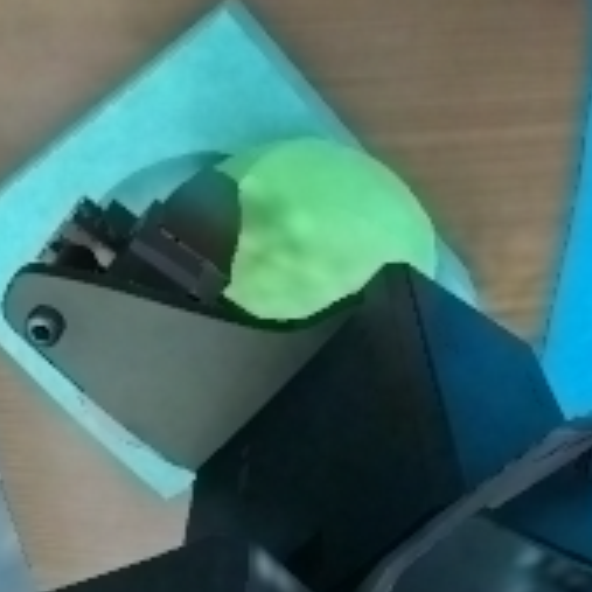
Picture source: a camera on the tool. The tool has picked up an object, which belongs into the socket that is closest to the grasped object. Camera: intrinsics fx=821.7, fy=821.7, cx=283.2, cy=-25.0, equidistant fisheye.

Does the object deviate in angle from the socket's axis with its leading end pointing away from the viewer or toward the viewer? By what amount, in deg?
away, 1°
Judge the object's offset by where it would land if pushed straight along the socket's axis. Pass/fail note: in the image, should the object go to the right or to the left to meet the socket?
To the left
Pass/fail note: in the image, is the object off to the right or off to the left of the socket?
Off to the right
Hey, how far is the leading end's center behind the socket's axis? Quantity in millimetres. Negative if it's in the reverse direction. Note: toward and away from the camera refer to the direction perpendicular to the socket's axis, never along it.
-9.3
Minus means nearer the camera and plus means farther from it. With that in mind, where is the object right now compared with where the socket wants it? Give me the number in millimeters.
-9.3 mm
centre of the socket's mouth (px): [209, 282]
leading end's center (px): [297, 265]
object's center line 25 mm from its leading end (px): [297, 317]
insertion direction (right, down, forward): [0.03, -0.13, 0.99]
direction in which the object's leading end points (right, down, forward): [0.02, -0.10, 0.99]
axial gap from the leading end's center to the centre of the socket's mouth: 2.7 mm
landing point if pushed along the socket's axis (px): [298, 260]
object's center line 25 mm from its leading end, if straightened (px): [295, 320]
